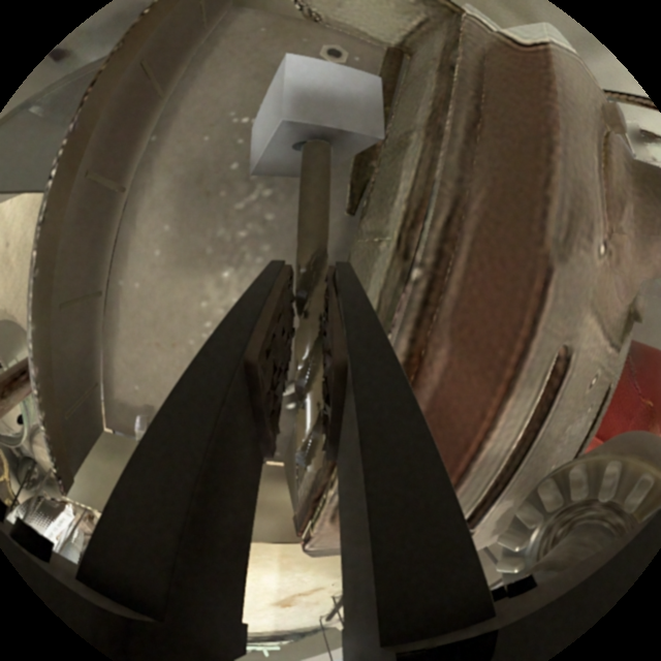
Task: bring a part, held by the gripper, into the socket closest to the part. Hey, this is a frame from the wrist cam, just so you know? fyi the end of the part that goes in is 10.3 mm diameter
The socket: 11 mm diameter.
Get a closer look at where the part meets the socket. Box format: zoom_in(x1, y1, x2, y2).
zoom_in(220, 80, 390, 250)
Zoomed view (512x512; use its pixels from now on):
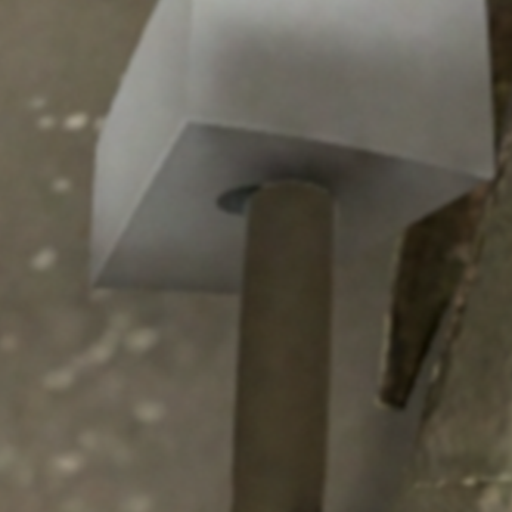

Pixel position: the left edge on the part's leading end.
(246, 198)

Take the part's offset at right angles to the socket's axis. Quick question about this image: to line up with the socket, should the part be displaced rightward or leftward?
It should be displaced leftward.

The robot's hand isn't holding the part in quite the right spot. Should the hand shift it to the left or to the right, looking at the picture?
It should shift it to the left.

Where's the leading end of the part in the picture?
(292, 199)

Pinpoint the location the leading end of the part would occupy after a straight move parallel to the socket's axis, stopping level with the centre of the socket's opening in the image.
(292, 185)

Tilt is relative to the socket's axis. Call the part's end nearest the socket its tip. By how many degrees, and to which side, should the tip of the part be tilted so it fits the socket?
2° to the left

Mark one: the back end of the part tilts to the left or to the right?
left

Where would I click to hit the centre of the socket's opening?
(261, 202)

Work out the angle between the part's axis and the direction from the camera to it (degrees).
60 deg

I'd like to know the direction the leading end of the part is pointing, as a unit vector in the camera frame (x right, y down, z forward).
[0.03, -0.99, -0.15]

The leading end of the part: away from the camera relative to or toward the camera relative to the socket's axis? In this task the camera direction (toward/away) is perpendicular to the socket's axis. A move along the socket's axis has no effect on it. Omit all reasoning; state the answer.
toward

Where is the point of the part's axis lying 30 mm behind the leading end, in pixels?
(280, 440)

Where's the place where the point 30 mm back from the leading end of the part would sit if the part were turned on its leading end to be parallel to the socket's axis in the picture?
(290, 445)

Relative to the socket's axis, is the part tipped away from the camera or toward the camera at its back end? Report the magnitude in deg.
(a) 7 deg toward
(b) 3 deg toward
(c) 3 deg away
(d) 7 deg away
a

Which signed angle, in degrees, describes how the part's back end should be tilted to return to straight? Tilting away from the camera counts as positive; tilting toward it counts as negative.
+7°

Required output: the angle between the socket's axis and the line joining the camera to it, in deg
67 deg

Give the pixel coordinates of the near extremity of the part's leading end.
(293, 177)

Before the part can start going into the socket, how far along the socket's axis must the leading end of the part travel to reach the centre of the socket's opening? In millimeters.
2 mm

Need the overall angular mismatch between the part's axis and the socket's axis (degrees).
7 deg
